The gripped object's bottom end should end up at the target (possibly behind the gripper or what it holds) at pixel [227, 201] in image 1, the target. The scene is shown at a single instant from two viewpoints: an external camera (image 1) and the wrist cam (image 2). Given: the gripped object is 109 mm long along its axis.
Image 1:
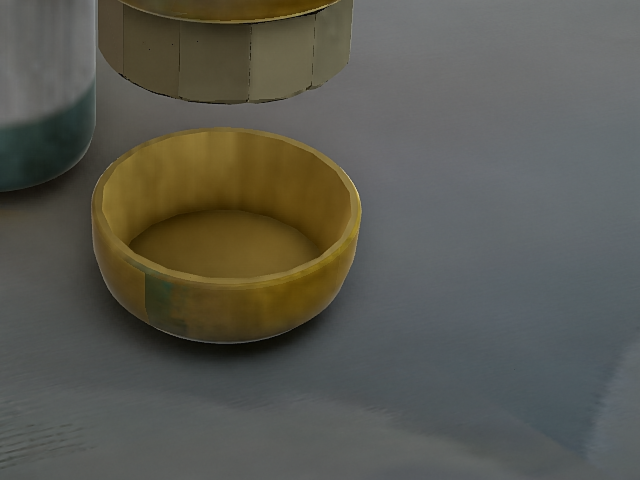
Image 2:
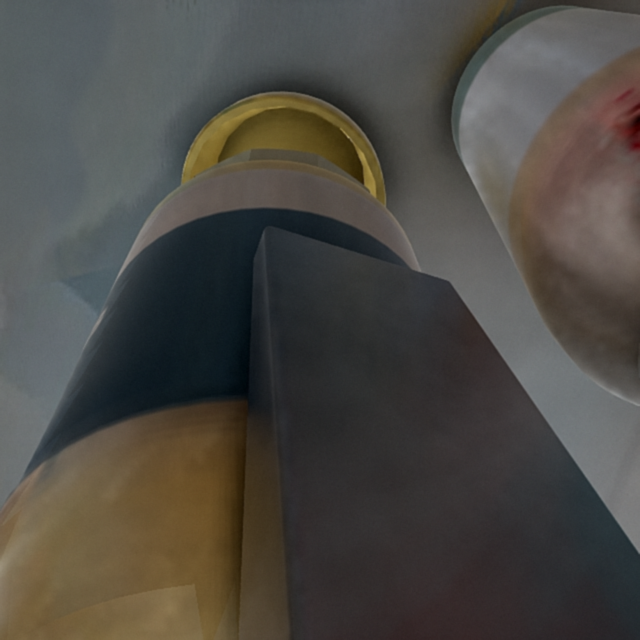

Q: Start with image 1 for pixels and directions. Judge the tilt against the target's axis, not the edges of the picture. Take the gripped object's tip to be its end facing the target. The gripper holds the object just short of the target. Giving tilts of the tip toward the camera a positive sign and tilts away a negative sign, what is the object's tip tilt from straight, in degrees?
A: +6.9°
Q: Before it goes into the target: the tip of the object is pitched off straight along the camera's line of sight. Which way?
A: Toward the lens
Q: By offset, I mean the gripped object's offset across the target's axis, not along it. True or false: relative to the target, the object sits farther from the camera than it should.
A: True
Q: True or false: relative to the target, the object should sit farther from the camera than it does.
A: False
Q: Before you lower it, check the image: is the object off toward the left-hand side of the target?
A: Yes
